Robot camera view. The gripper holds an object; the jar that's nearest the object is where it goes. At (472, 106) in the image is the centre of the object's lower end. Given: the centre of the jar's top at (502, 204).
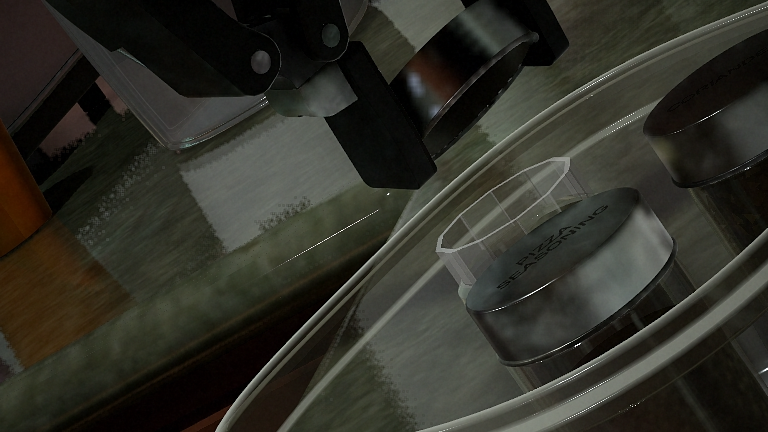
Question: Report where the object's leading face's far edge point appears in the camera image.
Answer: (485, 114)

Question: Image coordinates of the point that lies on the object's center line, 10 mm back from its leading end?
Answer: (441, 76)

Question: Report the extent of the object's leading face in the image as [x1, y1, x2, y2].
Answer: [404, 34, 540, 176]

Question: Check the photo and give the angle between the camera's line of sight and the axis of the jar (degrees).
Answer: 76 degrees

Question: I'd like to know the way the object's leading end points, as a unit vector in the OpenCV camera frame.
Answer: [0.71, 0.69, -0.16]

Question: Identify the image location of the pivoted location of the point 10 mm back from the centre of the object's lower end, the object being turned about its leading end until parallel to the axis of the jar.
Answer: (448, 70)

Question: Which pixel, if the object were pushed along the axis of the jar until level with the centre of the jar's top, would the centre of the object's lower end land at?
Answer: (526, 184)

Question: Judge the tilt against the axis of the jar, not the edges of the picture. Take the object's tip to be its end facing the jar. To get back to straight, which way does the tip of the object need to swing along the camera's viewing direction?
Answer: Away from the camera

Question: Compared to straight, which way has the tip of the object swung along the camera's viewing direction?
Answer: Toward the camera

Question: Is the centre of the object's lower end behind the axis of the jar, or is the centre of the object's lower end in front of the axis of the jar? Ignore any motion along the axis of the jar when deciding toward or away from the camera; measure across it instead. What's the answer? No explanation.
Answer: Behind

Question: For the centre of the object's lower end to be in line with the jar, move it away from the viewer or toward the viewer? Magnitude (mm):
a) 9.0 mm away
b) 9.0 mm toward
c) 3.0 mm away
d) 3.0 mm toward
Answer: d

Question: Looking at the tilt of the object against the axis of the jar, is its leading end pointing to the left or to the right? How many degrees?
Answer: Right, 12 degrees

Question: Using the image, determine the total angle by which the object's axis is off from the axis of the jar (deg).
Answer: 24 degrees
